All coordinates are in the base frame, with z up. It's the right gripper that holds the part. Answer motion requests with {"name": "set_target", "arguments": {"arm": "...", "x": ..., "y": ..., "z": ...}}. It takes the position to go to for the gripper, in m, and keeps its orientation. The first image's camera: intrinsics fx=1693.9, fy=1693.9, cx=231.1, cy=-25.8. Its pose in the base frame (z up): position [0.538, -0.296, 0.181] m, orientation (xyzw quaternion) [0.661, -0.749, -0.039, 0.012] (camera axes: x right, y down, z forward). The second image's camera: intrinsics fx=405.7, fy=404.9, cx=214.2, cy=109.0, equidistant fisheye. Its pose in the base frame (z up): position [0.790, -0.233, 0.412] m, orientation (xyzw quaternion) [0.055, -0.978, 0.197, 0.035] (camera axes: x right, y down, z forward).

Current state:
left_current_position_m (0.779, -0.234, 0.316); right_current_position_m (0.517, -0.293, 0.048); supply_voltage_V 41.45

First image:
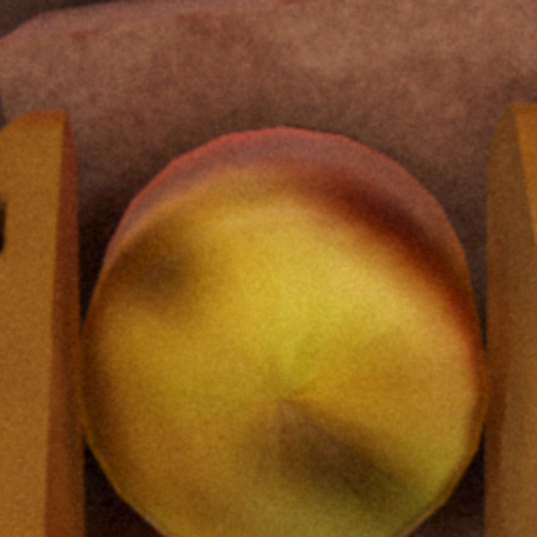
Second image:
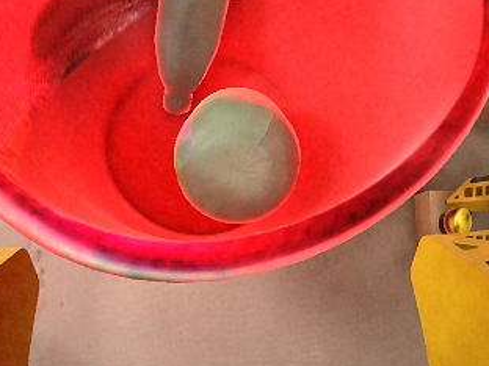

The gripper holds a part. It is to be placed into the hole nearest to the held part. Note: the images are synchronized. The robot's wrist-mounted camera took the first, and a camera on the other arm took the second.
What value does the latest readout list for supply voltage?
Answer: 41.45 V

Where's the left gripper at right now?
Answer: (0.779, -0.234, 0.316)

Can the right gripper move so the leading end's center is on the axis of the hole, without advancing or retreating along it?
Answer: {"name": "set_target", "arguments": {"arm": "right", "x": 0.514, "y": -0.293, "z": 0.048}}

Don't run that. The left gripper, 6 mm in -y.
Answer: {"name": "set_target", "arguments": {"arm": "left", "x": 0.779, "y": -0.240, "z": 0.316}}
